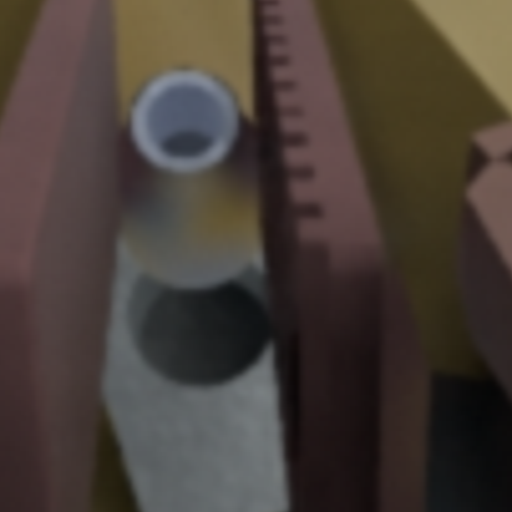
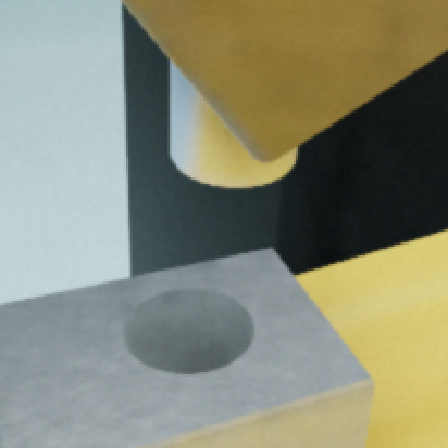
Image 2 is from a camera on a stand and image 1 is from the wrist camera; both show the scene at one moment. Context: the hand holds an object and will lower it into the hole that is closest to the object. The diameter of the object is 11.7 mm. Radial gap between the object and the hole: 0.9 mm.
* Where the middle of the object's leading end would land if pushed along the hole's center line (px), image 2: (227, 327)
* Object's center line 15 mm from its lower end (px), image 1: (188, 164)

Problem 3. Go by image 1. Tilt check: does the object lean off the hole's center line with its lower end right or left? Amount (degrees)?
1° left
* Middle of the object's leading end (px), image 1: (193, 217)
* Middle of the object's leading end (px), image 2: (233, 157)
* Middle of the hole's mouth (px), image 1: (201, 313)
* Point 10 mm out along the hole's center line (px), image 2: (190, 249)
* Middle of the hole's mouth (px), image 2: (189, 328)
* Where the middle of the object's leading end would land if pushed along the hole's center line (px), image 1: (202, 272)

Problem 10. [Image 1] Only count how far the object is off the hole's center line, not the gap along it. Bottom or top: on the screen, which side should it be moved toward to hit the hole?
bottom

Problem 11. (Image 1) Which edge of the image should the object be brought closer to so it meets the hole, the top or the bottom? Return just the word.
bottom
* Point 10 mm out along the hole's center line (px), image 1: (197, 292)
